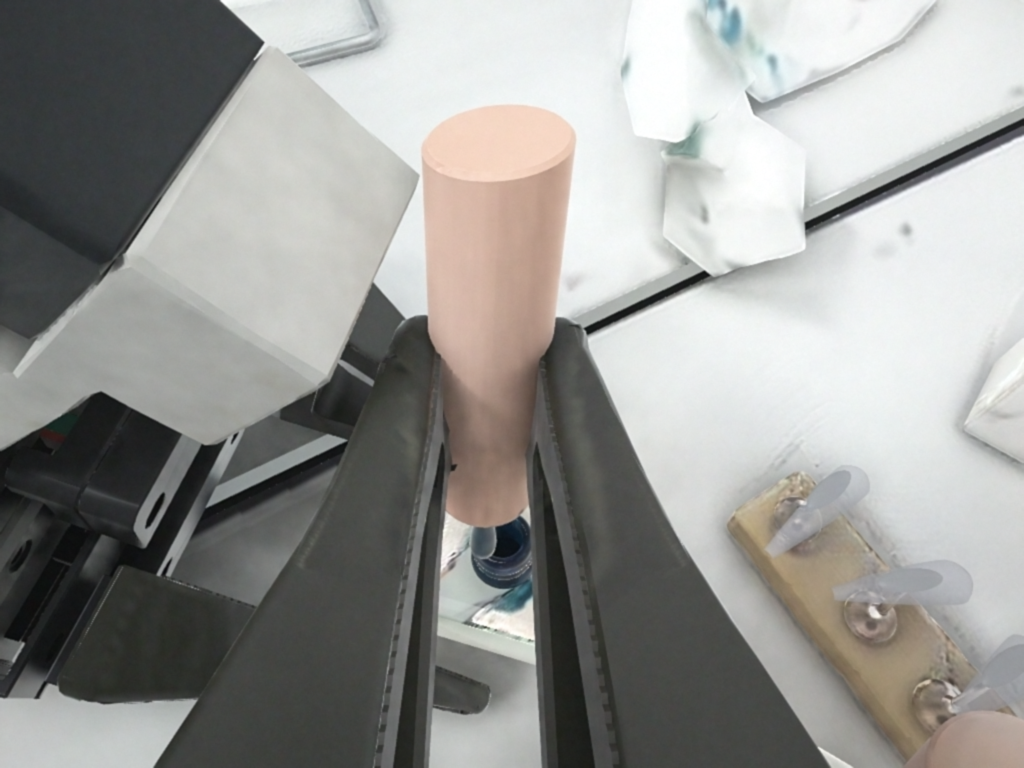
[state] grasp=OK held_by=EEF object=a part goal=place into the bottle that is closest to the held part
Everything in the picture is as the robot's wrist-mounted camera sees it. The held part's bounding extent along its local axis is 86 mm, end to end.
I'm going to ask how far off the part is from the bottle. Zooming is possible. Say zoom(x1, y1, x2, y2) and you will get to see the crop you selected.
zoom(400, 460, 570, 630)
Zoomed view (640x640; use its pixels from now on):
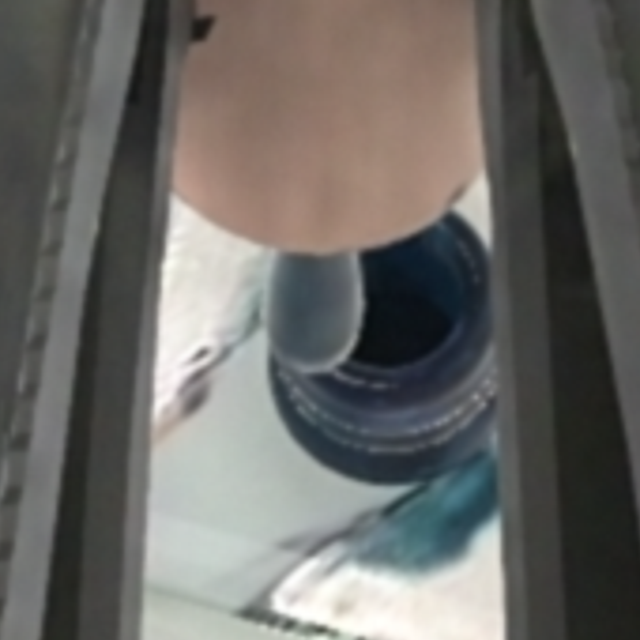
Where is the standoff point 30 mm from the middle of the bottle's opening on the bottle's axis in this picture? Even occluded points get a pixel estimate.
[373, 68]
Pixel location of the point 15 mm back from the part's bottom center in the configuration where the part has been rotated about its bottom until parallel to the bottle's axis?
[295, 240]
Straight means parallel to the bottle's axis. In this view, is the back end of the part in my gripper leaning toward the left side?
No
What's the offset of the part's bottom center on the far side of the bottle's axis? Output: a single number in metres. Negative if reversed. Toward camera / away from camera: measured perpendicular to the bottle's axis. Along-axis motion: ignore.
-0.0034
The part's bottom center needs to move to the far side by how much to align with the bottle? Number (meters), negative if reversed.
0.0034
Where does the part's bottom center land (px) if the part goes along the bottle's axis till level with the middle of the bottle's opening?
[315, 366]
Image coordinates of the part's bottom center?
[310, 339]
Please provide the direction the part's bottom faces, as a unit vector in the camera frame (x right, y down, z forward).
[-0.05, 0.61, 0.79]
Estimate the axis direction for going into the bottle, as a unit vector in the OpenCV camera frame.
[0.01, 0.49, 0.87]
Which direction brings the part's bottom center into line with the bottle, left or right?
right
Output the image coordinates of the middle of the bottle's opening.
[388, 290]
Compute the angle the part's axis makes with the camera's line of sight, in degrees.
24°
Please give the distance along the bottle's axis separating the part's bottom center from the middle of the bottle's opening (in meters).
0.0047 m
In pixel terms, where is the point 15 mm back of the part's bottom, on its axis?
[316, 195]
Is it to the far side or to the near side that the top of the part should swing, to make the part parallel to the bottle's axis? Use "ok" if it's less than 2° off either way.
near side
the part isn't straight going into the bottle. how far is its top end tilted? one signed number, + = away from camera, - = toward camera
+7°
